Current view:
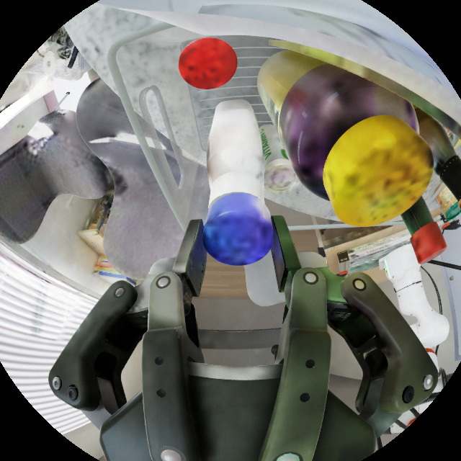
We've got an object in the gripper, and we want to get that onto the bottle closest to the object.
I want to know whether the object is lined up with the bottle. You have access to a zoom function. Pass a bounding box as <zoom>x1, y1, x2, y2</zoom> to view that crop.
<zoom>190, 170, 310, 290</zoom>
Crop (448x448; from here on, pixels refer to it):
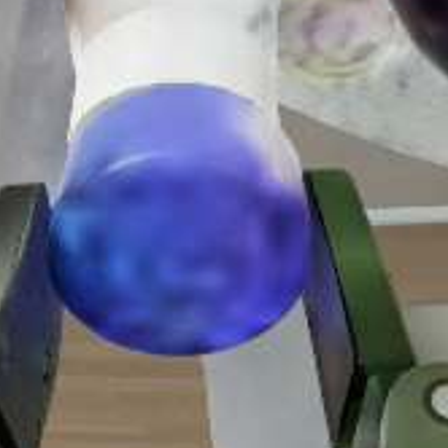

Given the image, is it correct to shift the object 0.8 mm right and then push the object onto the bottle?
Not yet. That move goes the wrong way. Swing the object's tail end 18° away from the camera, pivoting on its leading end. Shift the object 0.8 mm left. Then push it straight on.
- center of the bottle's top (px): (175, 160)
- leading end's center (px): (181, 196)
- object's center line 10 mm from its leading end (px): (180, 238)
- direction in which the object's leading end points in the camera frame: [0.05, -0.64, 0.77]
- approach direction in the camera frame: [0.00, -0.85, 0.53]
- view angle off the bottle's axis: 52°
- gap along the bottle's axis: 7.0 mm
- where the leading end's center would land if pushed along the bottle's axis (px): (180, 161)
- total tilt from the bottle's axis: 18°
